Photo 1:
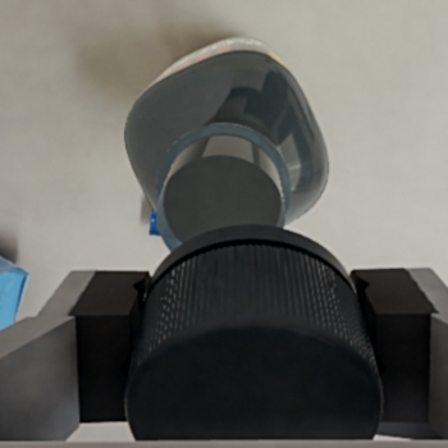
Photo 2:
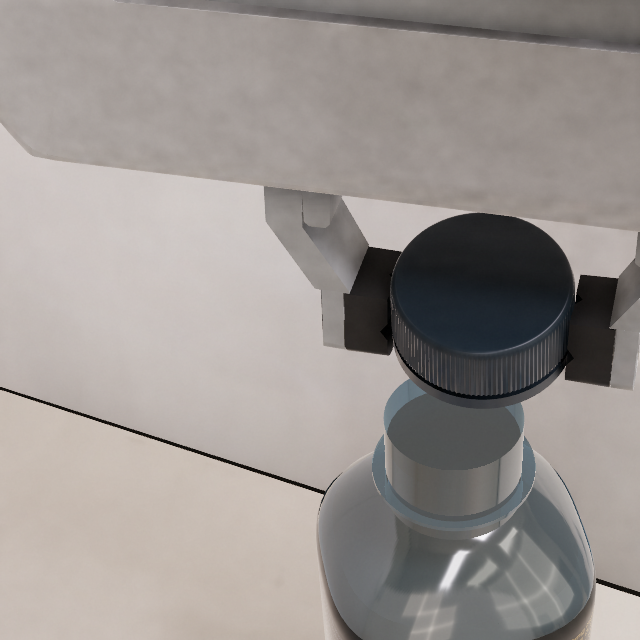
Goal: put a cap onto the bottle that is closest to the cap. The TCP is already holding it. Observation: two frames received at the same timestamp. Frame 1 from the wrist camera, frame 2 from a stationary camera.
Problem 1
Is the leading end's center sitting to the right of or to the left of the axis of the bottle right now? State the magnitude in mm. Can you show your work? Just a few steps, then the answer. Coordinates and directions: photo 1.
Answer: Leading end at x=250, y=311, bottle at x=220, y=216
Gap along the axis ≈ 31.1 mm
Pushed straight on, it lands at x=248, y=227
Its miss has a component of 27.8 px to the right
Scale that way ≈ 3.97 px/mm
Offset = 27.8 / 3.97 = 7.0 mm
Answer: 7.0 mm right
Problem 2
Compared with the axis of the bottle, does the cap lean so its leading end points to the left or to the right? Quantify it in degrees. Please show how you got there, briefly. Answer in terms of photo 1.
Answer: Leading end at x=250, y=311
10 mm back along its center line: x=252, y=362
If it were straight, that would be at x=251, y=353
The difference has a component of 1.3 px to the right
At about 6.14 px/mm, that's 1.3 / 6.14 = 0.2 mm
Its back end leans asin(0.2 / 10) = 1° that way, so its leading end points to the left
Answer: 1° left
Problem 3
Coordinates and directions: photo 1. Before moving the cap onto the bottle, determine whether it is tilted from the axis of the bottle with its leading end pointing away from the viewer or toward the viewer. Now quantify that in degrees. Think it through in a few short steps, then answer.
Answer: If it were straight, the cap would be seen about 37° from end-on
It's seen about 48° from end-on
Its back end leans 48 - 37 = 11° away from the viewer, so its leading end points toward the viewer
Answer: 11° toward
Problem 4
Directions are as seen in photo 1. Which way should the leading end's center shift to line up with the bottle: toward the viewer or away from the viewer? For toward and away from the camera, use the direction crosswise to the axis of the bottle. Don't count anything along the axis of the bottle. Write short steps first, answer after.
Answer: Photo 1: leading end at x=250, y=311, bottle at x=220, y=216
Photo 2: leading end at x=482, y=333, bottle at x=453, y=417
Let g be the gap along the axis, d the offset away from photo 1's camera, and s the offset to the right in photo 1
s ≈ 7.0 mm
In photo 1 it looks 16.0 mm out along the axis: 0.46 g + 0.89 d - 0.06 s = 16.0
In photo 2 it looks 18.2 mm out along the axis: 0.68 g - 0.71 d - 0.17 s = 18.2
Solving: g = 31.0 mm, d = 2.4 mm
Answer: Toward
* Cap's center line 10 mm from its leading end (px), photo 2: x=482, y=305
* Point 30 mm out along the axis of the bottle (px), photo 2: x=453, y=323
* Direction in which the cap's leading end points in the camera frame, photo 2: [0.09, 0.59, 0.80]
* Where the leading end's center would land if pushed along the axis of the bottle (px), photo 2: x=480, y=430
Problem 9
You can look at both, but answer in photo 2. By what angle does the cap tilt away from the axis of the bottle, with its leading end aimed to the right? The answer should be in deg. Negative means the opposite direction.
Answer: 1
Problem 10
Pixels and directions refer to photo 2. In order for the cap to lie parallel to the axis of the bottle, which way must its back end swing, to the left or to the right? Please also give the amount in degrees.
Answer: 1° right
